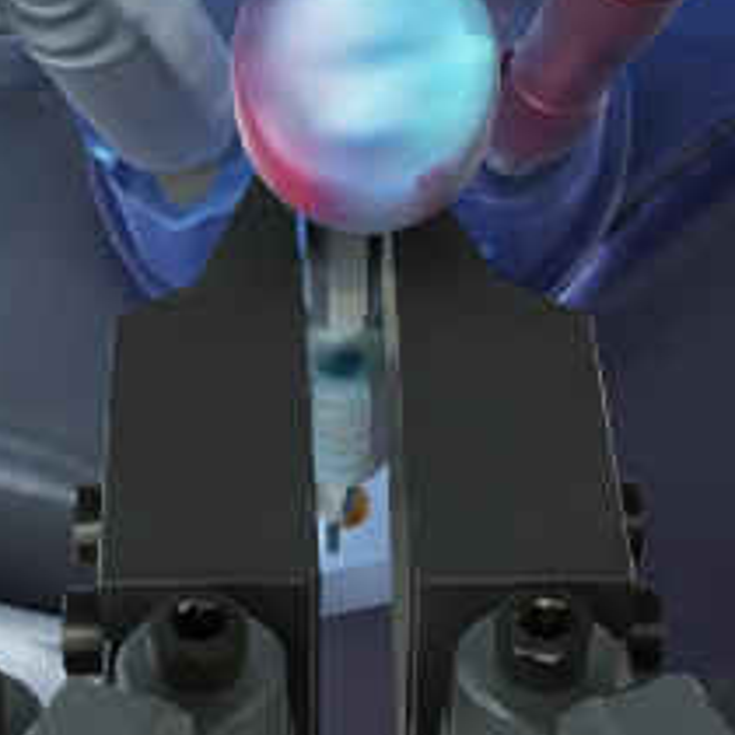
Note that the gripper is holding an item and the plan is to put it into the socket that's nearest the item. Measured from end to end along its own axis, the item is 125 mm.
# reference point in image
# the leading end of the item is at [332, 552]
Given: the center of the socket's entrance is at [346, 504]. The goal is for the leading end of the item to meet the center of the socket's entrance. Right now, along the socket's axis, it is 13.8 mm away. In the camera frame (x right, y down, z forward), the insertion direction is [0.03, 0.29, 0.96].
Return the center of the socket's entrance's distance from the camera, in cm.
27.9 cm
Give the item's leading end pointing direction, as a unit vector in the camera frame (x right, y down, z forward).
[0.04, 0.31, 0.95]
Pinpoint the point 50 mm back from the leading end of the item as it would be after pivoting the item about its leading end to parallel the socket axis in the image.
[339, 424]
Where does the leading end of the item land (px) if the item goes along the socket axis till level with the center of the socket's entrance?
[330, 579]
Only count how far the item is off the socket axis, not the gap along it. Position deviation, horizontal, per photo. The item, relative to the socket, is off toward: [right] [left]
Left
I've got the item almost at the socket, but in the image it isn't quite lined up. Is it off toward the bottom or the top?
bottom
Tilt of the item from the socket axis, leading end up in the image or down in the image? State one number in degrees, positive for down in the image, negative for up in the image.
1.4
